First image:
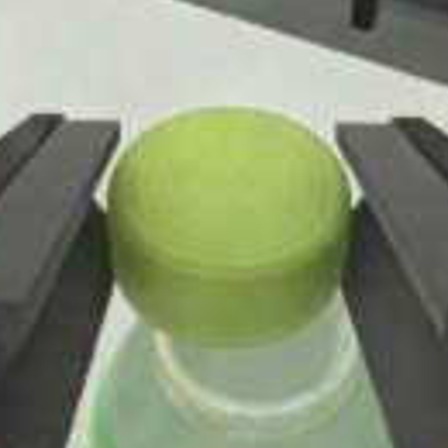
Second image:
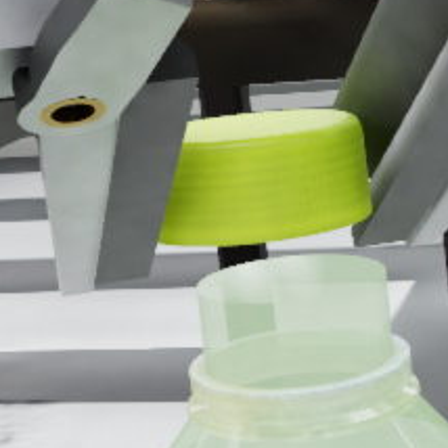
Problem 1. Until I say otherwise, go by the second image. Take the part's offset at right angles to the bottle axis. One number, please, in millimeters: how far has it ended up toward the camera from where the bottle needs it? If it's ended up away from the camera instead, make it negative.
+3 mm
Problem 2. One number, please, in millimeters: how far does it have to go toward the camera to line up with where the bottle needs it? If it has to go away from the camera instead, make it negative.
-3 mm
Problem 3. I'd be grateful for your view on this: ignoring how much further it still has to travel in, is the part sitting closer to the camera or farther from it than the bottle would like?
closer
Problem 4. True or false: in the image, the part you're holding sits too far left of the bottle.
True
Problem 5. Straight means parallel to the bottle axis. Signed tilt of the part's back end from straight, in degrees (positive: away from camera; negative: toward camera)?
+2°
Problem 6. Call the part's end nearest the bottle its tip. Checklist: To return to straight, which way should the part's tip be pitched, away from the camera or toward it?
The tip should be pitched 2° away from the camera.
